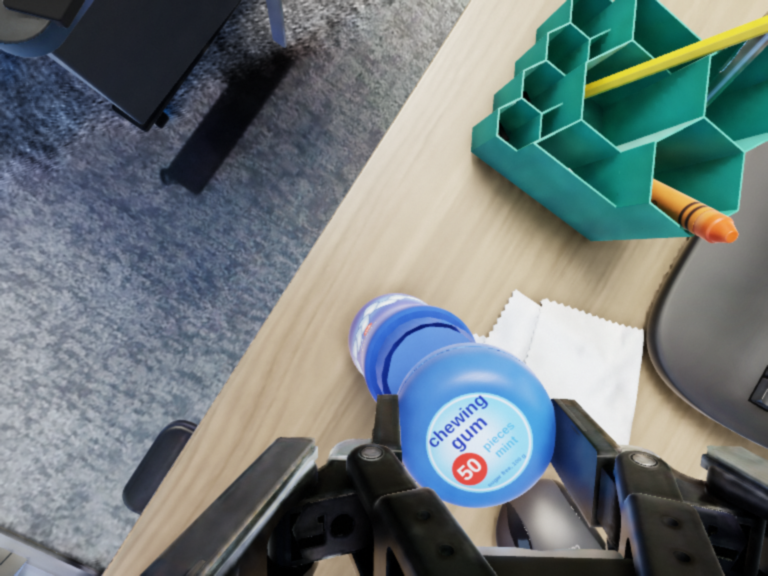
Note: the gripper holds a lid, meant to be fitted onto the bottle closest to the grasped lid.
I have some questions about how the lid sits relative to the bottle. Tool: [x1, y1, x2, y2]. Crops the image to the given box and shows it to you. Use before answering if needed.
[370, 270, 630, 530]
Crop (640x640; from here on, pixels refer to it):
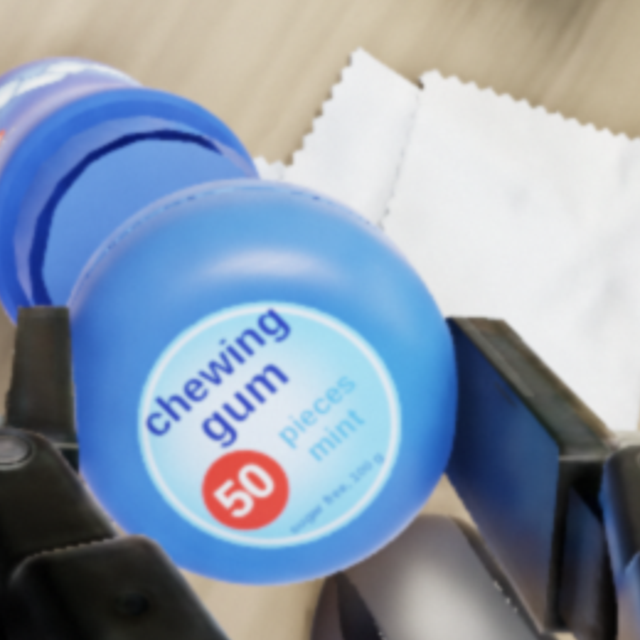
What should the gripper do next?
Swing the lid's tail end 12 deg right and 5 deg up in the image, pivoting on its leading end. Move the lid 4.7 mm up in the image. Then slide it straight on.
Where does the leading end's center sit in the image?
(244, 359)
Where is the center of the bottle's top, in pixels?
(160, 258)
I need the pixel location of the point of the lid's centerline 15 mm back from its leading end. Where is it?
(260, 407)
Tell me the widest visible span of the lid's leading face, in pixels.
376
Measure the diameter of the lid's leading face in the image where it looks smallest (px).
354
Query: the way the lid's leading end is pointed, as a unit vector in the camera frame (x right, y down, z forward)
[0.04, -0.16, 0.99]
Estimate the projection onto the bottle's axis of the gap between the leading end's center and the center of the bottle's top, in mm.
39.4
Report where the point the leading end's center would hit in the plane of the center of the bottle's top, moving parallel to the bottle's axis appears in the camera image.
(167, 283)
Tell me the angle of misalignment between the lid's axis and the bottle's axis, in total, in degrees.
13
